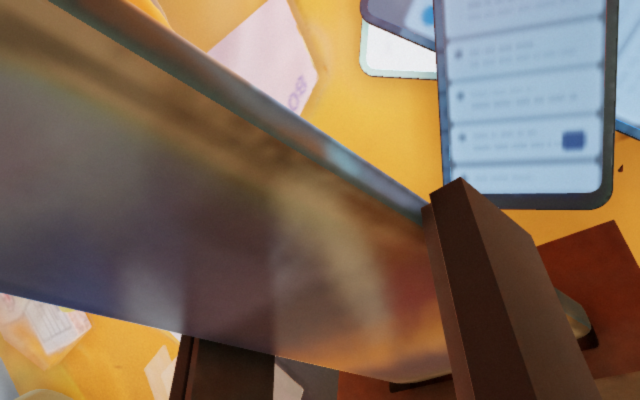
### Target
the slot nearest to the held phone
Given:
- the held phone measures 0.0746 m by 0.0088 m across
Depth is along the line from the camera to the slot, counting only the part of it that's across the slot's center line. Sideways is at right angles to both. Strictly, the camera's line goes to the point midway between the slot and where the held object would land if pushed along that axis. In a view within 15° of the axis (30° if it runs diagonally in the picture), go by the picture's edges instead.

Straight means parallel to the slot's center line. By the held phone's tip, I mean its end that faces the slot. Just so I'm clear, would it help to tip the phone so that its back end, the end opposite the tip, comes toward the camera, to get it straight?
No
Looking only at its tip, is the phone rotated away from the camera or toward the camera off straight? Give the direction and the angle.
Away from the camera, 9°
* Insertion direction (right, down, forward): [0.63, 0.61, 0.48]
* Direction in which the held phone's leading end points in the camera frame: [0.71, 0.38, 0.59]
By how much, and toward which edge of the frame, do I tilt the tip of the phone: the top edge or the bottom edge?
13° toward the bottom edge
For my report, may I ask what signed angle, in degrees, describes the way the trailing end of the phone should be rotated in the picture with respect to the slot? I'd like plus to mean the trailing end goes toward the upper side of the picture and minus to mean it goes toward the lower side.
+13°
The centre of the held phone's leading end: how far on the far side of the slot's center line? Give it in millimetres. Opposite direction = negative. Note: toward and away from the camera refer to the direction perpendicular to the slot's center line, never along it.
-5
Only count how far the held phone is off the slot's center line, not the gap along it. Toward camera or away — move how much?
5 mm away from the camera.
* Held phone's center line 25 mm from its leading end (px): [450, 337]
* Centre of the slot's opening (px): [479, 355]
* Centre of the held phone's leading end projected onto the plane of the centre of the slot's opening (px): [494, 357]
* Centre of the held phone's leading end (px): [487, 351]
